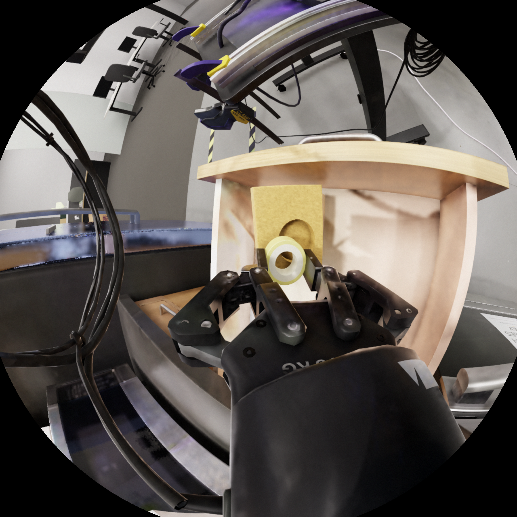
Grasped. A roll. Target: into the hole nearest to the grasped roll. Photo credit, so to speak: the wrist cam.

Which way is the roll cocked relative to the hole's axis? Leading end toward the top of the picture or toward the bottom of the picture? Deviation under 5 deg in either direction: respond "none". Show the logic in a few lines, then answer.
Leading end at [282, 257]
10 mm back along its center line: [284, 261]
If it were straight, that would be at [285, 261]
The difference has a component of 0.2 px toward the bottom of the picture
At about 1.09 px/mm, that's 0.2 / 1.09 = 0.2 mm
Its tail end leans asin(0.2 / 10) = 1° that way, so its leading end points toward the top of the picture
So: none
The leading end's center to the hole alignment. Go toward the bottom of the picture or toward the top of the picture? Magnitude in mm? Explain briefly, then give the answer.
Leading end at [282, 257], hole at [297, 241]
Gap along the axis ≈ 11.0 mm
Pushed straight in, it lands at [279, 254]
Its miss has a component of 12.0 px toward the bottom of the picture
Scale that way ≈ 1.0 px/mm
Offset = 12.0 / 1.0 = 12.0 mm
So: up, 12.0 mm
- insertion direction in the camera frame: [-0.13, -0.31, 0.94]
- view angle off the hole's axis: 23 deg
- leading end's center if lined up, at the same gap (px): [300, 244]
